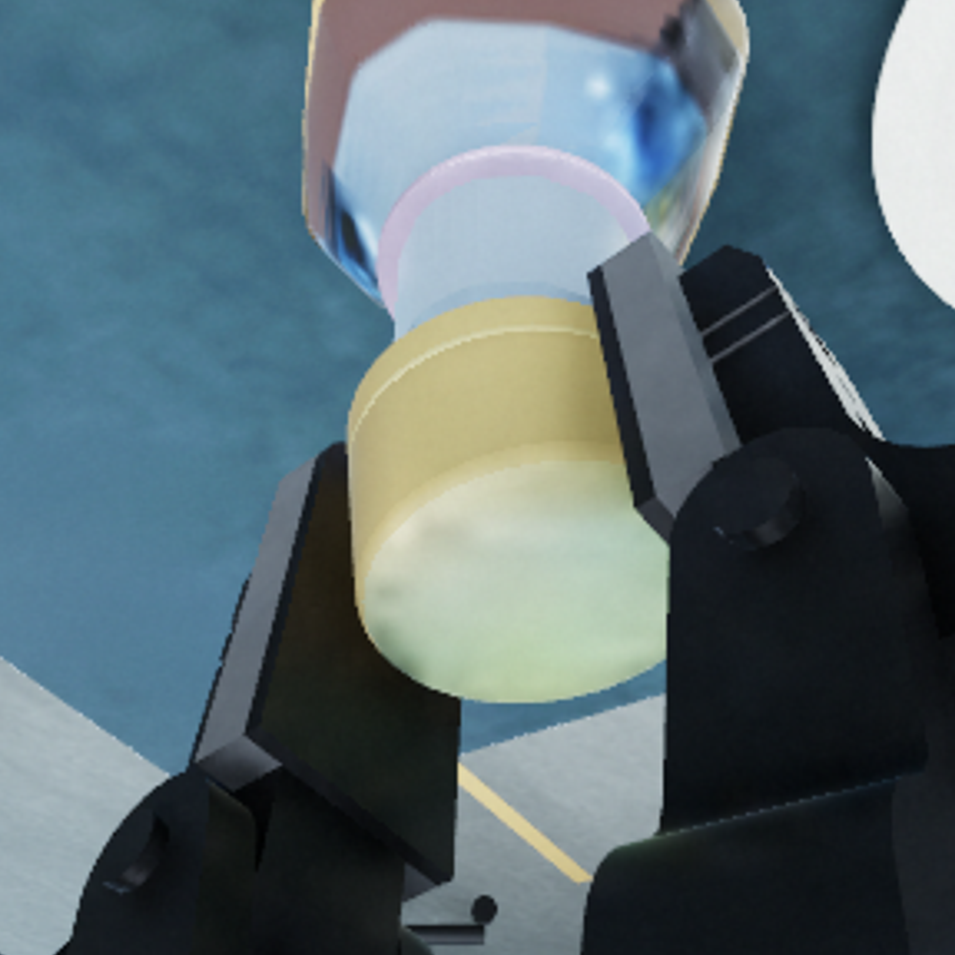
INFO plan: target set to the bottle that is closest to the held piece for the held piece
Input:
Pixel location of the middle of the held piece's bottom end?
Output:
[511, 427]
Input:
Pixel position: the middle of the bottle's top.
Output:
[517, 380]
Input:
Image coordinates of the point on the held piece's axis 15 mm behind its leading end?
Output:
[533, 543]
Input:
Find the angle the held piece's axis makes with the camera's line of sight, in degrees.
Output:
43
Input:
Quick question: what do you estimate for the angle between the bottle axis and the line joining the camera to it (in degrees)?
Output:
42
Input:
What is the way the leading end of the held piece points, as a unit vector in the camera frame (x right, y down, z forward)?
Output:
[-0.10, -0.59, 0.80]
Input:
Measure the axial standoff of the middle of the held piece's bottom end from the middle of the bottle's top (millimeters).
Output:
9.9
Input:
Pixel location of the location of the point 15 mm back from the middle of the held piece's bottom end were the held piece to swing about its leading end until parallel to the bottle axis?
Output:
[510, 547]
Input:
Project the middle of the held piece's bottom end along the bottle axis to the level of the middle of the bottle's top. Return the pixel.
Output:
[511, 362]
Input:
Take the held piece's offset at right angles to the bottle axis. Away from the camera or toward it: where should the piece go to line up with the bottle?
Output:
Away from it
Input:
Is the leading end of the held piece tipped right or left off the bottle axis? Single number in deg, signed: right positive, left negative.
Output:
-8
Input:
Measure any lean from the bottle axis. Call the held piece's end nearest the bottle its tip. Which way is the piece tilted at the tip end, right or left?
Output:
Left
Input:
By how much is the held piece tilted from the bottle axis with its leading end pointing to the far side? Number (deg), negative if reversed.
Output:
2
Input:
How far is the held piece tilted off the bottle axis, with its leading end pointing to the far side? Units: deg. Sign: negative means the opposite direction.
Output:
2
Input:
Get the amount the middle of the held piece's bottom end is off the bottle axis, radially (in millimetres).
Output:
2.7
